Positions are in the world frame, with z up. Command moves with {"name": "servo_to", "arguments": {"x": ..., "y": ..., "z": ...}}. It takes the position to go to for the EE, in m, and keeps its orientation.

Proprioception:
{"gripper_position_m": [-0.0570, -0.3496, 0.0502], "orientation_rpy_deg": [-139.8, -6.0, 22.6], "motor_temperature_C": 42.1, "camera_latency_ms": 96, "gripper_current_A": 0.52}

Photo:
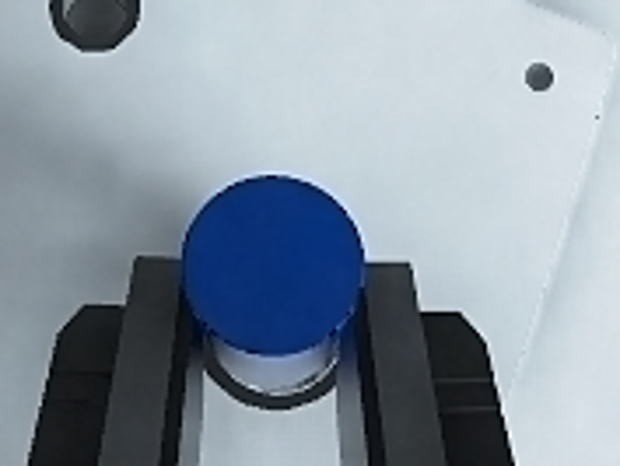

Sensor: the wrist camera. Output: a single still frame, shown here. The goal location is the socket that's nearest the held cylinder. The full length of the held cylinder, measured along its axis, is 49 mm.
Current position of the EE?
[-0.0570, -0.3496, 0.0502]
